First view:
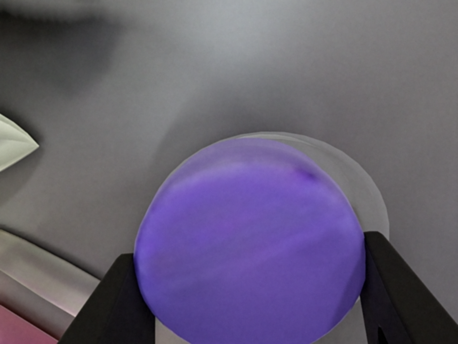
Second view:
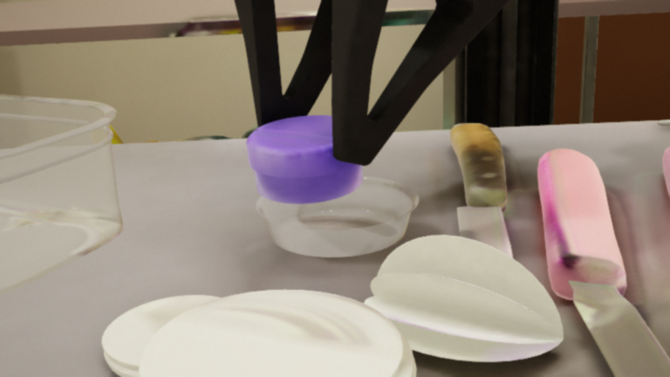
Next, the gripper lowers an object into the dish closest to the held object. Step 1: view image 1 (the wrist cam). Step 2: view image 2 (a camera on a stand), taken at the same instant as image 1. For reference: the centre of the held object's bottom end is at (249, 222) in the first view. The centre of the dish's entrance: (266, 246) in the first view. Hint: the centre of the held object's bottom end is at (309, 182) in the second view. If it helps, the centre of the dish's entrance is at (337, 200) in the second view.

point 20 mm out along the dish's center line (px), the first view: (272, 302)
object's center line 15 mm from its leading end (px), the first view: (248, 260)
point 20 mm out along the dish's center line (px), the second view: (334, 148)
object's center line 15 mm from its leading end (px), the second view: (305, 142)
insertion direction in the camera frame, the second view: [0.05, 0.95, 0.31]
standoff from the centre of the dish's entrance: 11.3 mm
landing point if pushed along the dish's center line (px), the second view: (311, 212)
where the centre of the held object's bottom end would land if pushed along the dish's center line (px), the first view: (247, 196)
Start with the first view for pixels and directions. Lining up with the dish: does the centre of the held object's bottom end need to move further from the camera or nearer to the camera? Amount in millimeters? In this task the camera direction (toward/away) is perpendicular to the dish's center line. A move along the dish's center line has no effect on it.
further, 14.2 mm
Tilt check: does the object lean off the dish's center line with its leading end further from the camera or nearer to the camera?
further
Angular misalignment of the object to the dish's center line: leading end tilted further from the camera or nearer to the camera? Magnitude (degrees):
further, 4 degrees
